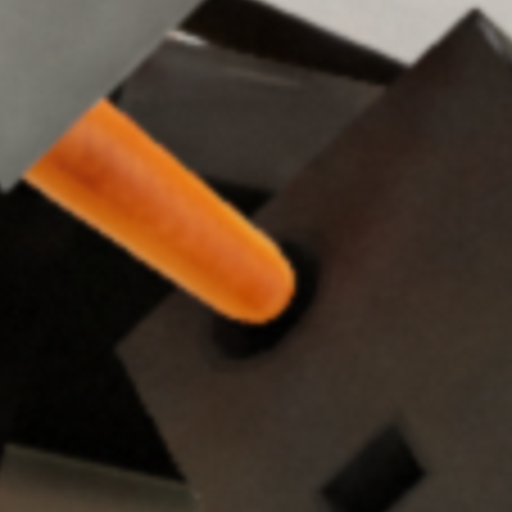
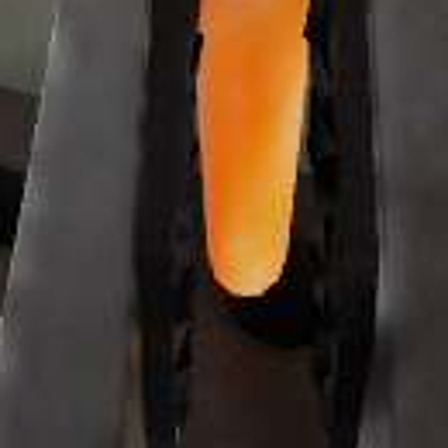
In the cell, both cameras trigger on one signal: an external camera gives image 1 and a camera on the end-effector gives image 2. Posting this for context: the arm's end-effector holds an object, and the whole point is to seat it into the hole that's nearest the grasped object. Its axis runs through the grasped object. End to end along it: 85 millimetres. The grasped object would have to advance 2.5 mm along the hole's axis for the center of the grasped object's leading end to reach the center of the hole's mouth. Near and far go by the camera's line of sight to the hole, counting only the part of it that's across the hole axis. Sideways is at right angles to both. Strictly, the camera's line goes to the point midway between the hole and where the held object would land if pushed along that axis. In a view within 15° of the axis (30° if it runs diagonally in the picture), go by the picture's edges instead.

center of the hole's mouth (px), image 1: (265,300)
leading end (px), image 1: (270,295)
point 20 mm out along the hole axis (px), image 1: (109,170)
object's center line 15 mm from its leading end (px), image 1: (155,207)
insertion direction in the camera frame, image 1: [0.63, 0.56, 0.53]
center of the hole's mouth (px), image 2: (287,290)
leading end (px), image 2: (246,273)
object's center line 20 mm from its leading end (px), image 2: (250,120)
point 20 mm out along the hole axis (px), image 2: (311,148)
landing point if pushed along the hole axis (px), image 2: (244,290)
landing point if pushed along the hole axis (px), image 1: (290,311)
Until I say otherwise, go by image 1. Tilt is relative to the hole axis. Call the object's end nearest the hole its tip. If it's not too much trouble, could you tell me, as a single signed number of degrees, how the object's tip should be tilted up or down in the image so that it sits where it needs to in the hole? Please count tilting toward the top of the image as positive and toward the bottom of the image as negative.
-2°
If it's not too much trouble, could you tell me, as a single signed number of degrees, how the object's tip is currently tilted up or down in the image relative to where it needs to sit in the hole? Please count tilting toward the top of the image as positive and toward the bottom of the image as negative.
+2°
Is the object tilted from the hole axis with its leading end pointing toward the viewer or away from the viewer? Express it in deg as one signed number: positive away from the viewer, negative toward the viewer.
4
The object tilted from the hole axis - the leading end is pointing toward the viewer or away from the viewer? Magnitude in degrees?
4° away
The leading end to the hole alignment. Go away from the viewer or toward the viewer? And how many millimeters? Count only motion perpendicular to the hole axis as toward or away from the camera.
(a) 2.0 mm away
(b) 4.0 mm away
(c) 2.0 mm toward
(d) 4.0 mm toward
b
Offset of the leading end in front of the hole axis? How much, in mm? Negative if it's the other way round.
4.0
